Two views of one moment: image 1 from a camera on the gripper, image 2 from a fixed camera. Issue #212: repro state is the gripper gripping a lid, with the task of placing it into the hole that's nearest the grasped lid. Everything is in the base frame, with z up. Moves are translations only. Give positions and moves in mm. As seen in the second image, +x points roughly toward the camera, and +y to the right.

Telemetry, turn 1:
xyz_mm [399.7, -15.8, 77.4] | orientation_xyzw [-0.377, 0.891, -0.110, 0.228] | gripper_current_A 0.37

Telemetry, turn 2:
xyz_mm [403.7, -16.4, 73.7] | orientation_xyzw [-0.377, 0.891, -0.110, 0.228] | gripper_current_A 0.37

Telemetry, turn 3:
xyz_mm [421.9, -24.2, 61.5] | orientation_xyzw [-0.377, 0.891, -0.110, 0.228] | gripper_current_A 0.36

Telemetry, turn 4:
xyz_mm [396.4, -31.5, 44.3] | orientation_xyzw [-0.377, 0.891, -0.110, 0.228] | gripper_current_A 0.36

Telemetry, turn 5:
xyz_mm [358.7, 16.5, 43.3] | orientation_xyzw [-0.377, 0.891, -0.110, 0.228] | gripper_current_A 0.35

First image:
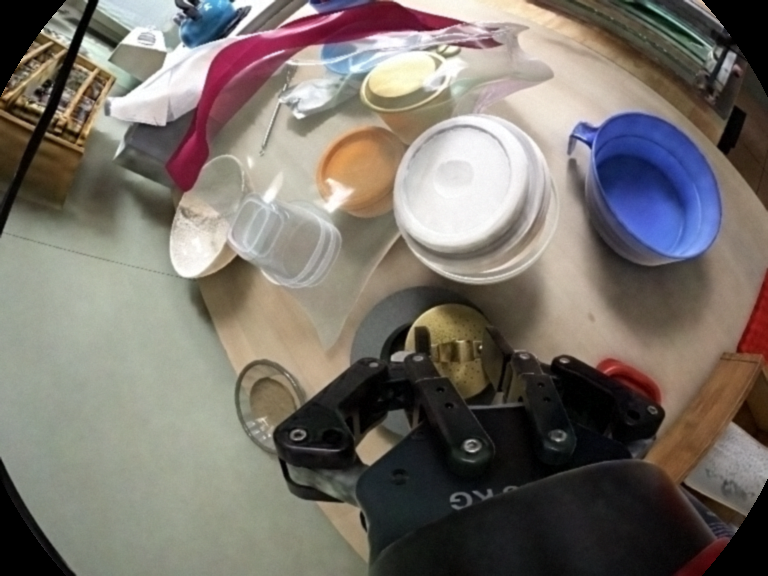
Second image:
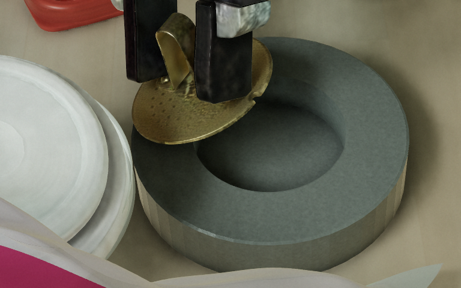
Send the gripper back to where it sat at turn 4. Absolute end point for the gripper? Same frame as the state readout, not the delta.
[396.4, -31.5, 44.3]

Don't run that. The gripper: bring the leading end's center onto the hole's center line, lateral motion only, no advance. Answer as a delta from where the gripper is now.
[7.6, 25.0, 0.0]

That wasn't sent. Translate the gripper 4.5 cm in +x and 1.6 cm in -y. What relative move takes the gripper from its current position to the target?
[45.0, -16.0, 0.0]

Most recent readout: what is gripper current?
0.35 A
